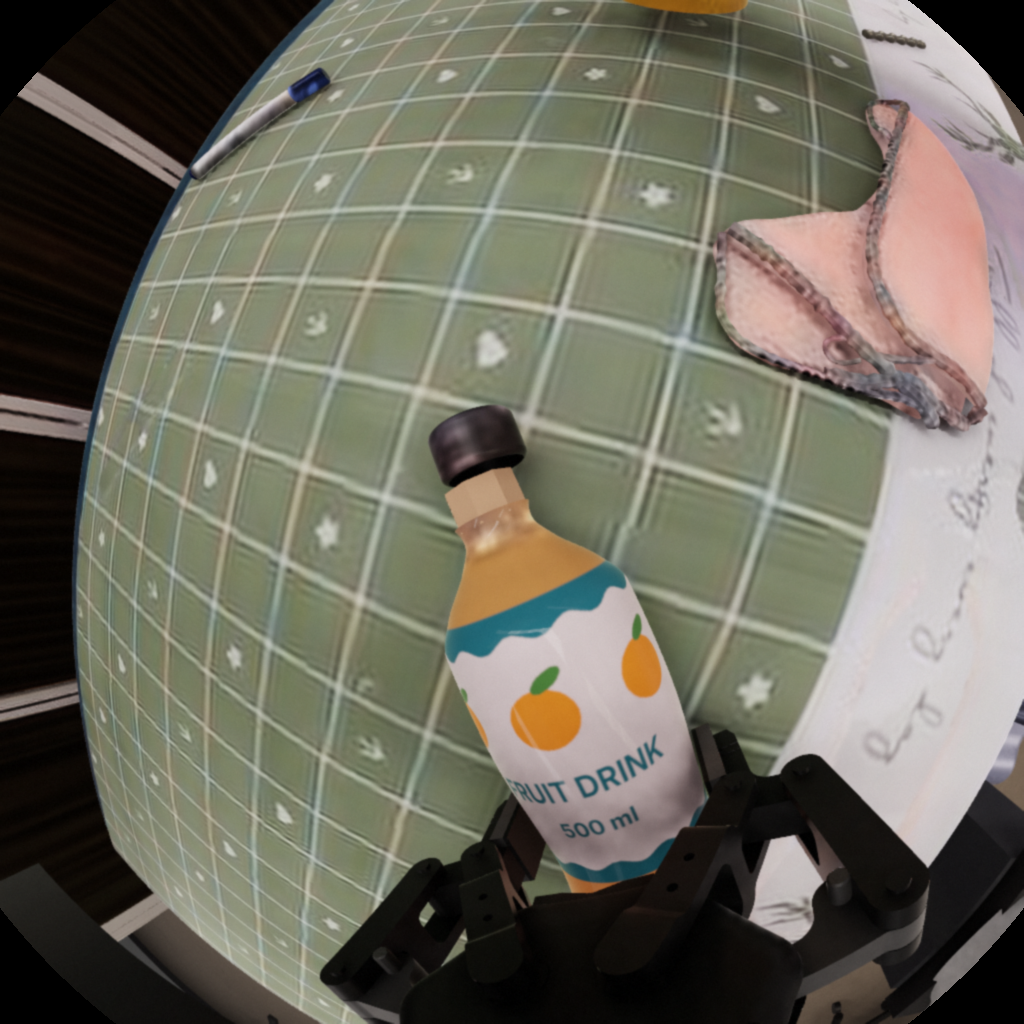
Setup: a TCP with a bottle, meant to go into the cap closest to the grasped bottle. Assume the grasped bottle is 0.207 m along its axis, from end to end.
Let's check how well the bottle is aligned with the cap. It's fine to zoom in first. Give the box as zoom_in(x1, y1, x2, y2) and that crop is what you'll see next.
zoom_in(240, 320, 610, 690)
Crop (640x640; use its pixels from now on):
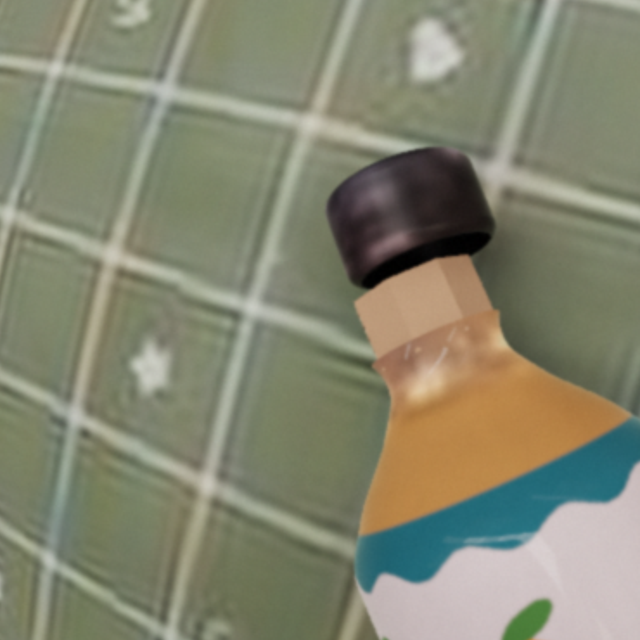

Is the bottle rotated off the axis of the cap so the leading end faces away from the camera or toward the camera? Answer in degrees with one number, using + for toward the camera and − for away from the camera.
-1

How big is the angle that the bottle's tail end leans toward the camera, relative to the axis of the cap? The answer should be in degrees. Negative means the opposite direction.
1

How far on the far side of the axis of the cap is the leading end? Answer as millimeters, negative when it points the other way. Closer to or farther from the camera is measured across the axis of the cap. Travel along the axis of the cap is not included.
2

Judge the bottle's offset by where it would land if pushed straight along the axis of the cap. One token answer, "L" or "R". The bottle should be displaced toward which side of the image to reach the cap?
R

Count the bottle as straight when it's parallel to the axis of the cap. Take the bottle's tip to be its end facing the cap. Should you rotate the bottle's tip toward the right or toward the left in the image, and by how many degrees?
Toward the right, 3°

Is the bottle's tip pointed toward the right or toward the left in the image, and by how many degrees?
Toward the left, 3°

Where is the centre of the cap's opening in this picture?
x=426, y=260

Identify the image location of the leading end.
x=411, y=283

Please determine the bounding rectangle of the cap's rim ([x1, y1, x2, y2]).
[360, 231, 490, 288]

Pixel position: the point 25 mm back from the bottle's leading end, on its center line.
x=463, y=404

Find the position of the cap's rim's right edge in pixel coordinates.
x=491, y=236

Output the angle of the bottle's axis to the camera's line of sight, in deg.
78

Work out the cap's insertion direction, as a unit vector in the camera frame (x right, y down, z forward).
[-0.36, -0.93, 0.11]

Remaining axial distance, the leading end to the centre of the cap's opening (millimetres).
3 mm

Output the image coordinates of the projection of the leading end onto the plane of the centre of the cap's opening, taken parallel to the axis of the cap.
x=406, y=270
